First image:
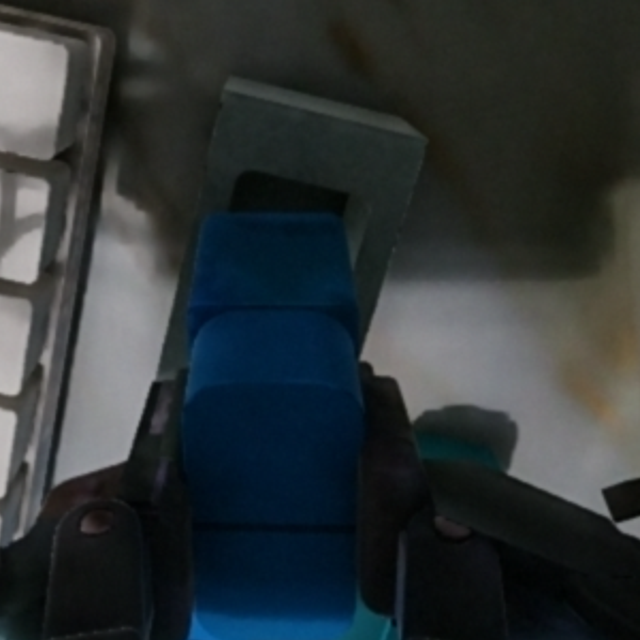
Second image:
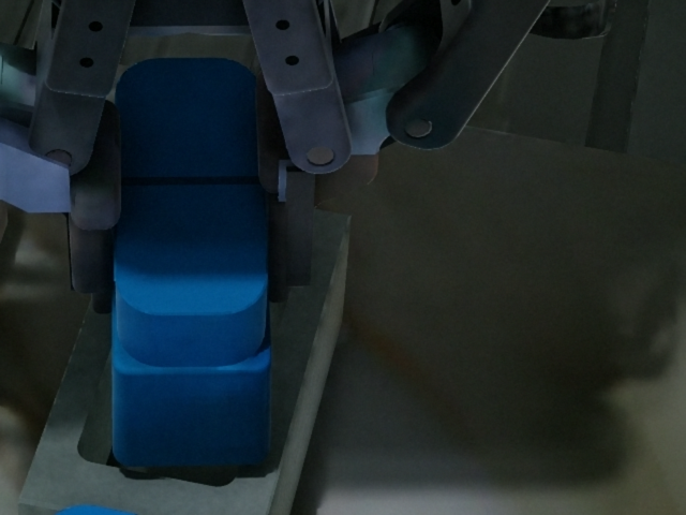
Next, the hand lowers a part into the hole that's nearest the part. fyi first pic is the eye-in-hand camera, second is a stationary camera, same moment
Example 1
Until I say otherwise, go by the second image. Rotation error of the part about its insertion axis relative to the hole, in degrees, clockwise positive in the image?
-15
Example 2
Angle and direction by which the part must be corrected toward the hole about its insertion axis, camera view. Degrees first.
15° clockwise
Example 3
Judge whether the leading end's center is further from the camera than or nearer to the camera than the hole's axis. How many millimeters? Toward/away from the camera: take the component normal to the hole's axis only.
Nearer, 2.6 mm
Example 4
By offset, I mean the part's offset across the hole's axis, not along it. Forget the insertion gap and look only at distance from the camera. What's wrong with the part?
Too close to the camera.
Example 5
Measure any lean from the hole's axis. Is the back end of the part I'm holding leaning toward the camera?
Yes.
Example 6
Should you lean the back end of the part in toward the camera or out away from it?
away
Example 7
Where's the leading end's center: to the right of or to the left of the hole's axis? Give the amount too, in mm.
Left, 0.2 mm
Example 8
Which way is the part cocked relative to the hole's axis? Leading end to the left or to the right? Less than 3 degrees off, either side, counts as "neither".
neither
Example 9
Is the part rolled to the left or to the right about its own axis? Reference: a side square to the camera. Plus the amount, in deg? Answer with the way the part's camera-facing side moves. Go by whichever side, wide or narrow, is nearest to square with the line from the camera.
Right, 1 degree
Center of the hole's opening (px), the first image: (273, 304)
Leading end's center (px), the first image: (273, 332)
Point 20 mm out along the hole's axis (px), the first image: (274, 339)
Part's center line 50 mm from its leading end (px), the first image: (273, 497)
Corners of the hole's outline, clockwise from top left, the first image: (239, 166), (374, 199), (304, 430), (180, 401)
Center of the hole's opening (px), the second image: (189, 356)
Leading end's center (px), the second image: (189, 332)
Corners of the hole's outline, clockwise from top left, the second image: (150, 233), (298, 261), (232, 490), (72, 458)
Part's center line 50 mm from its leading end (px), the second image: (189, 200)
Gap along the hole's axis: 10.9 mm
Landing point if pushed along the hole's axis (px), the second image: (188, 365)
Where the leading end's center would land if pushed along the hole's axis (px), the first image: (272, 314)
